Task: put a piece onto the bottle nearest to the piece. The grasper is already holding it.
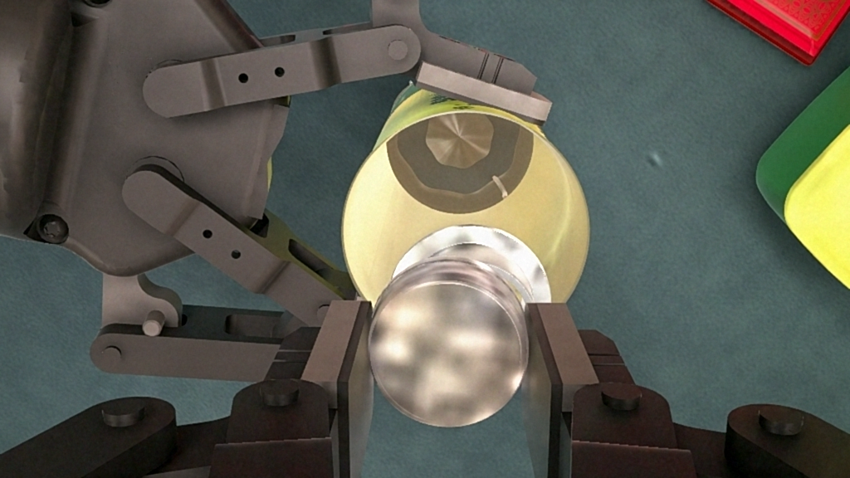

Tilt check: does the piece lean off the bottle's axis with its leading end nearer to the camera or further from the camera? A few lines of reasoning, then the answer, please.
If it were straight, the piece would be seen about 22° from end-on
It's seen about 18° from end-on
Its tail end leans 22 - 18 = 4° nearer to the camera, so its leading end points further from the camera
Answer: Further
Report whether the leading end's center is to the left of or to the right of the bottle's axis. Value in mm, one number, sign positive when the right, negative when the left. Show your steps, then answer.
Leading end at (448, 331), bottle at (470, 325)
Gap along the axis ≈ 3.5 mm
Pushed straight on, it lands at (448, 323)
Its miss has a component of 22.0 px to the left
Scale that way ≈ 5.44 px/mm
Offset = 22.0 / 5.44 = 4.0 mm
Answer: -4.0
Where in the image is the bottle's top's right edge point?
(538, 321)
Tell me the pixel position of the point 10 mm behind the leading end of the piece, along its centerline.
(448, 349)
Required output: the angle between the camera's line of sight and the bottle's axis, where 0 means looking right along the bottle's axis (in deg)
22 degrees
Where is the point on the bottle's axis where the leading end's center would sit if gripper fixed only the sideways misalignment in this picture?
(470, 332)
